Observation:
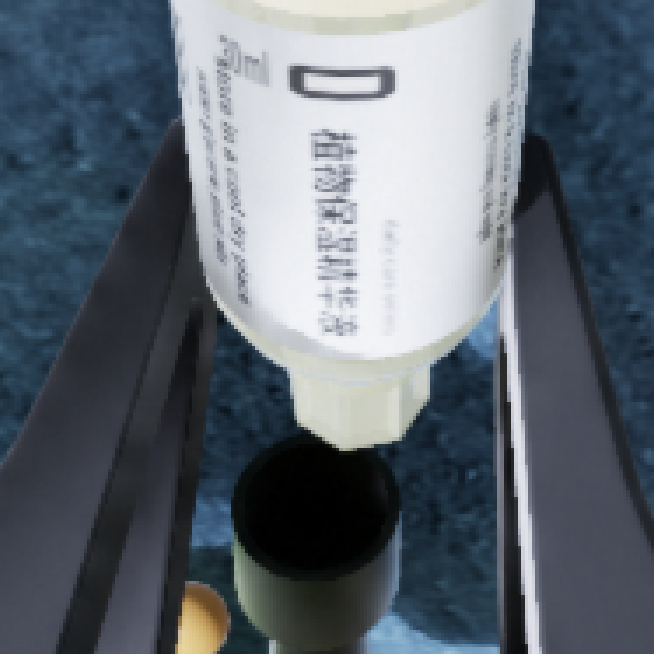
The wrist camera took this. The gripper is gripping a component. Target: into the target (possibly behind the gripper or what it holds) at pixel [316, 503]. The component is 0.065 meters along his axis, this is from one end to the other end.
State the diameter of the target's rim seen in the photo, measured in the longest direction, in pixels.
146

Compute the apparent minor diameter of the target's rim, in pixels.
126

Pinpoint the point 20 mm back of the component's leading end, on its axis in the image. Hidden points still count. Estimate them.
[356, 255]

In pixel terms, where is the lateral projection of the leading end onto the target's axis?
[312, 373]

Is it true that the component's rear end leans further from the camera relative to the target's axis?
No

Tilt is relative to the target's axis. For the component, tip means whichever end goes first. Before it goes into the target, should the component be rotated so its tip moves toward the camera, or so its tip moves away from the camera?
It should be rotated so its tip moves toward the camera.

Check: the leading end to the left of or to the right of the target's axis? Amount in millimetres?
5 mm right

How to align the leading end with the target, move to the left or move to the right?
Left

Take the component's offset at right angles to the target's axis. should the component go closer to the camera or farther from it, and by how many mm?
farther from the camera, 2 mm

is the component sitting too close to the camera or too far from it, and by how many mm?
too close to the camera, 2 mm
